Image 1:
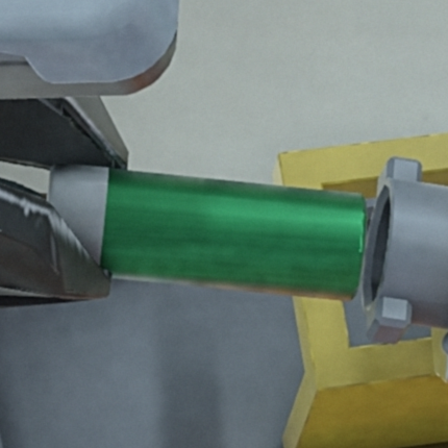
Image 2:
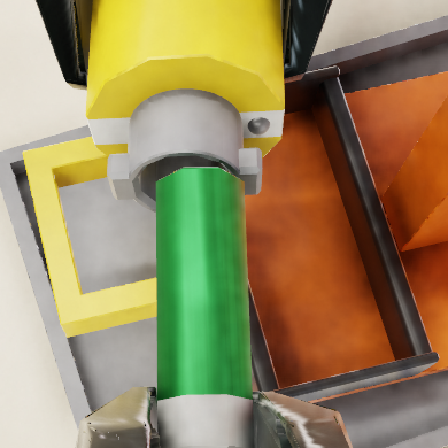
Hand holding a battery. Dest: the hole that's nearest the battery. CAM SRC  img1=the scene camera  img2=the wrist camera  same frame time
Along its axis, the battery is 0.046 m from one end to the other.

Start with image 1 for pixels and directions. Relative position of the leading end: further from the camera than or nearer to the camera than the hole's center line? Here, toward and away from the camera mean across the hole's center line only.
Nearer

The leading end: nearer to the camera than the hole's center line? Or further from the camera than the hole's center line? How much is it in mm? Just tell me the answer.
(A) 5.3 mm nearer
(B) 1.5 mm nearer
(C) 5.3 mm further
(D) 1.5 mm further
A

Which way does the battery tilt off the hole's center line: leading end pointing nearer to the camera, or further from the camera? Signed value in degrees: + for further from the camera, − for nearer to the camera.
-4

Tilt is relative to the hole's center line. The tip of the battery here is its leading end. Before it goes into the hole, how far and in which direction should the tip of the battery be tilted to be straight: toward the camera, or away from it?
4° away from the camera
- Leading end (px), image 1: [361, 248]
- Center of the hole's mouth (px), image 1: [376, 246]
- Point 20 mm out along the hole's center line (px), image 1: [237, 225]
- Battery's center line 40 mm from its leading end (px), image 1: [74, 219]
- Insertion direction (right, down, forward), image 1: [0.97, 0.15, 0.17]
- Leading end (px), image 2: [199, 186]
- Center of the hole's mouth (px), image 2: [184, 187]
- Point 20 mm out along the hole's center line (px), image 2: [183, 294]
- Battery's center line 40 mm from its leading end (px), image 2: [204, 430]
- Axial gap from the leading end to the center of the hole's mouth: 3.0 mm
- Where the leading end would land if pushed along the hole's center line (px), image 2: [199, 170]
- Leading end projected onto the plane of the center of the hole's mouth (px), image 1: [382, 251]

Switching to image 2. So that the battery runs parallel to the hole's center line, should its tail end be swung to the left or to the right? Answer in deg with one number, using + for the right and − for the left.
-1

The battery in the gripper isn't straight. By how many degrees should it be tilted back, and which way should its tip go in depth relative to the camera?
5°, tip away from the camera

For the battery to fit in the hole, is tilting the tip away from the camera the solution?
Yes
